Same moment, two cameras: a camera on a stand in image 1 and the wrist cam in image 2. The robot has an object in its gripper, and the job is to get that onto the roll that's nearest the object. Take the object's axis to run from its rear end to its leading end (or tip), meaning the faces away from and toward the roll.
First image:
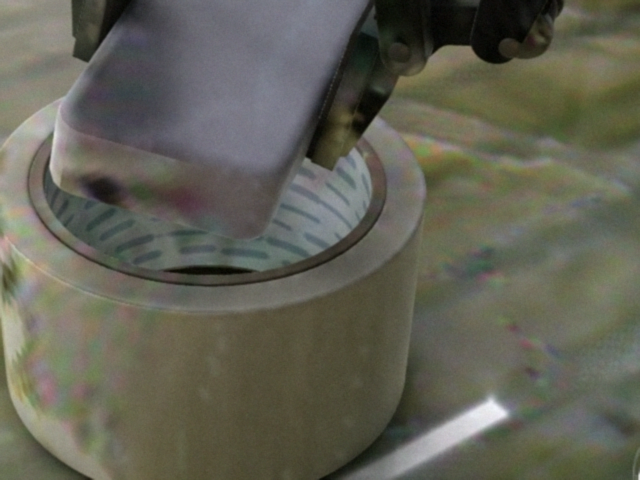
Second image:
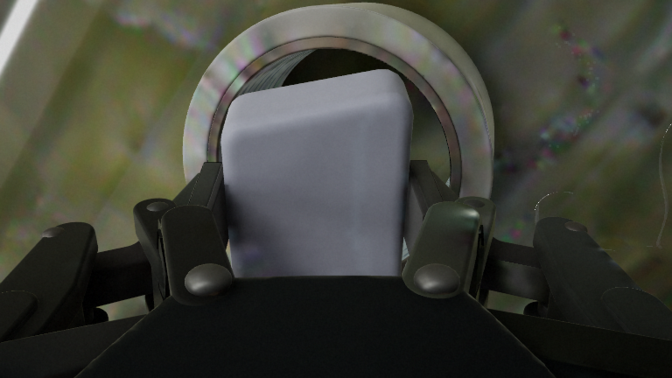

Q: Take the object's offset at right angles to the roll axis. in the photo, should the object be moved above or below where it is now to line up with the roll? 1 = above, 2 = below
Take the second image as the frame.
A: 1
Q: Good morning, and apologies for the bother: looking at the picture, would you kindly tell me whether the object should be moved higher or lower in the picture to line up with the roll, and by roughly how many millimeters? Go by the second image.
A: Higher, by 1 mm
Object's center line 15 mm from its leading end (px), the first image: (221, 72)
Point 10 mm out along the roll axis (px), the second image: (321, 178)
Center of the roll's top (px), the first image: (209, 174)
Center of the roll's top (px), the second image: (329, 169)
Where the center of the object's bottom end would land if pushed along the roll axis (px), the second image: (329, 171)
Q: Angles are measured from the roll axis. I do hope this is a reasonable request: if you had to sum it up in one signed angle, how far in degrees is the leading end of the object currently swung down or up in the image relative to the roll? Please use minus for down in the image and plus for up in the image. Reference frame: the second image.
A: +13°
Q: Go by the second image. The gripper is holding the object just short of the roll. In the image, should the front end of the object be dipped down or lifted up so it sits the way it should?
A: down
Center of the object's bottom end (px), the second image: (316, 185)
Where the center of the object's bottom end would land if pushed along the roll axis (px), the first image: (208, 175)
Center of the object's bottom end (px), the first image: (209, 118)
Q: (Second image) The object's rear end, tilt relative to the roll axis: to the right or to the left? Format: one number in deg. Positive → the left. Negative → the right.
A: -15
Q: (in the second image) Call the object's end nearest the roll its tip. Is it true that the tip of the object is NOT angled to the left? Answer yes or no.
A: no
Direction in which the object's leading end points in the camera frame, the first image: [-0.23, 0.58, 0.78]
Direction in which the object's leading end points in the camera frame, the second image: [-0.03, -0.49, 0.87]
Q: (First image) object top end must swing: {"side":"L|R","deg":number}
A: {"side":"L","deg":10}
